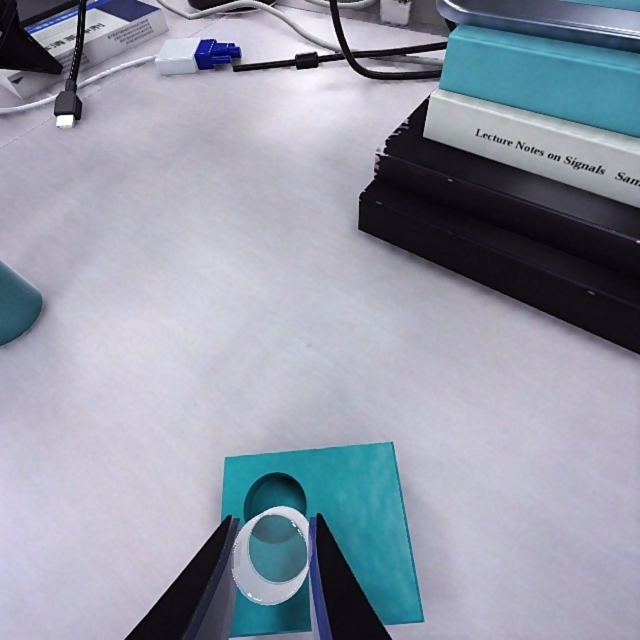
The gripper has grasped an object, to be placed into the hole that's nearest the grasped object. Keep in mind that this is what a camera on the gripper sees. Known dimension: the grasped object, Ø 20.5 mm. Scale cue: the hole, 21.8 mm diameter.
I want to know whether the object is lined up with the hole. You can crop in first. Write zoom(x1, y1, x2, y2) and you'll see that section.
zoom(160, 330, 470, 640)
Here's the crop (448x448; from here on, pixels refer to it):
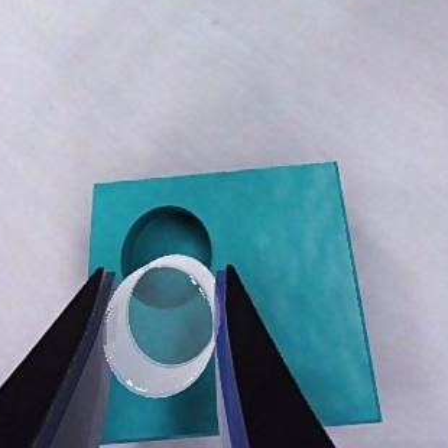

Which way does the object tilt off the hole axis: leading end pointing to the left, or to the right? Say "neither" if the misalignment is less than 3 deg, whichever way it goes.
Left

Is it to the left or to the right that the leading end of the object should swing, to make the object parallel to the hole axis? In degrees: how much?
4 deg right

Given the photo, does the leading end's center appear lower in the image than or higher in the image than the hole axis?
Lower

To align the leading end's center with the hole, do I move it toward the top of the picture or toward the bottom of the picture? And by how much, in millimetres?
11 mm up

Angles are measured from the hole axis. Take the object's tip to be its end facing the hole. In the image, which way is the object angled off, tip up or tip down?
Tip up

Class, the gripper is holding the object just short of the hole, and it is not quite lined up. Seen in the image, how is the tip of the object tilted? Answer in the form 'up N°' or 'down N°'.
up 5°
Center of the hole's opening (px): x=166, y=255
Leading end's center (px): x=173, y=309
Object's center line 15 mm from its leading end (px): x=165, y=319
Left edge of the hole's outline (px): x=120, y=255
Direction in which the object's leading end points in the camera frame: [0.00, 0.44, 0.90]

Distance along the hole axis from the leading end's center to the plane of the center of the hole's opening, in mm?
Hard to tell when looking along the axis: probably 0 to 11 mm. A side view would help.
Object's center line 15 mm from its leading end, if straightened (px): x=160, y=310
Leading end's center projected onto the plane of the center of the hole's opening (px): x=180, y=308
